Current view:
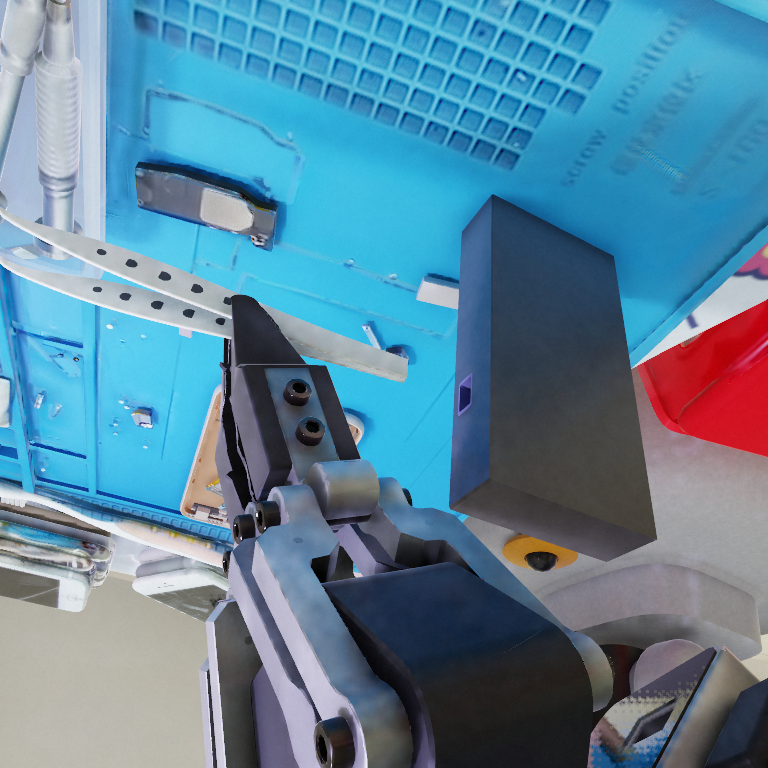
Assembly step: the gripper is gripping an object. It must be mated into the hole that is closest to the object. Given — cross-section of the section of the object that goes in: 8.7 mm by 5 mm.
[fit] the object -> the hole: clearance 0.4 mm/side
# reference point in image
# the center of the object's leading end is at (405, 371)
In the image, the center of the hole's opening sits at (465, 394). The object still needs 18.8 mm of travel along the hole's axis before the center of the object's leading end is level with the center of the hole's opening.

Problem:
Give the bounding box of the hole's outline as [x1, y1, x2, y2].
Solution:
[459, 375, 471, 412]
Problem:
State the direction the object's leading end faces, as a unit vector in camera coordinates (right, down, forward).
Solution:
[0.94, 0.30, 0.19]
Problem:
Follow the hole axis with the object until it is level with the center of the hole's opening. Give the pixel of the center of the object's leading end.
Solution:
(465, 394)
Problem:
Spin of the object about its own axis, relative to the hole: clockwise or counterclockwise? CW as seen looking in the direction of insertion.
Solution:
counterclockwise
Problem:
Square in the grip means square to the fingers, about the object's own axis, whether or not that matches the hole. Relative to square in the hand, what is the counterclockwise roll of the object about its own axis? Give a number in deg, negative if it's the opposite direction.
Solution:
1
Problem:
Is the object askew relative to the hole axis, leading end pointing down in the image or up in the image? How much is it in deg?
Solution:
up, 4°
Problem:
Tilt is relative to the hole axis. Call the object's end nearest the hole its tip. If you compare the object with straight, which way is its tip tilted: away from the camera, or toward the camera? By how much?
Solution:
Toward the camera, 7 degrees
